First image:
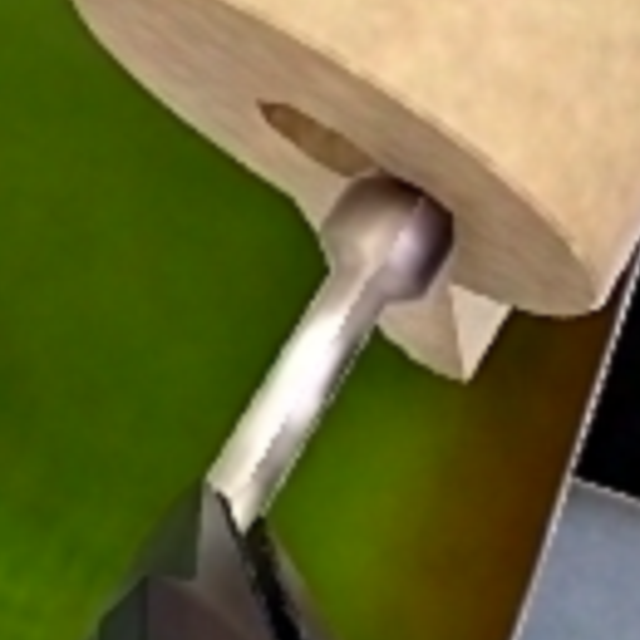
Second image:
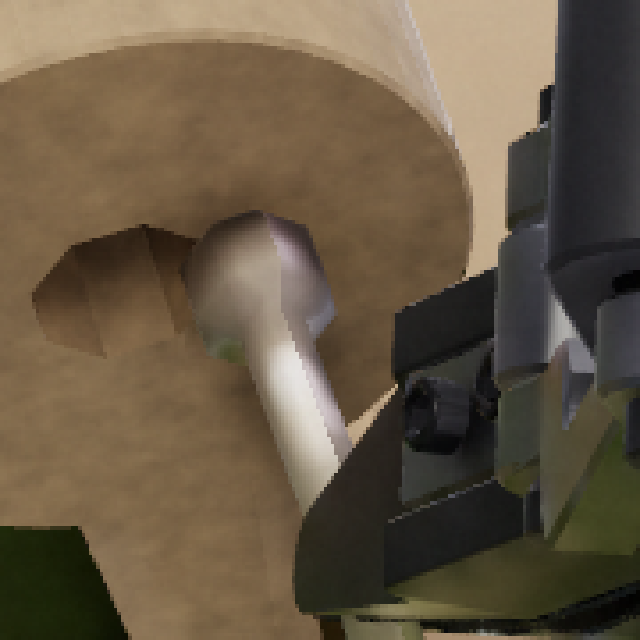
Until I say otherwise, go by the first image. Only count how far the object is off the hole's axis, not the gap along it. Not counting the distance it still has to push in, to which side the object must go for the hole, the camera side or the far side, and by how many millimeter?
To the far side, 4.1 mm.
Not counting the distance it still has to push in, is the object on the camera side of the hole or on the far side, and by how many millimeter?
On the camera side, 4.1 mm.
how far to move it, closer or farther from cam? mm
farther, 4.1 mm
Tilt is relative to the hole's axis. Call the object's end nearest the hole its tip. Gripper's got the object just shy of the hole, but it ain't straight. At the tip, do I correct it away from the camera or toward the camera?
Toward
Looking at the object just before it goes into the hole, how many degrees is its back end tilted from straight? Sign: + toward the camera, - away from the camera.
+4°
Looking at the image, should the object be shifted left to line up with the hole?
Yes
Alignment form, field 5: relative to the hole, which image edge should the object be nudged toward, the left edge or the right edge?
Left edge
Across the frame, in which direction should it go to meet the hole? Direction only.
left
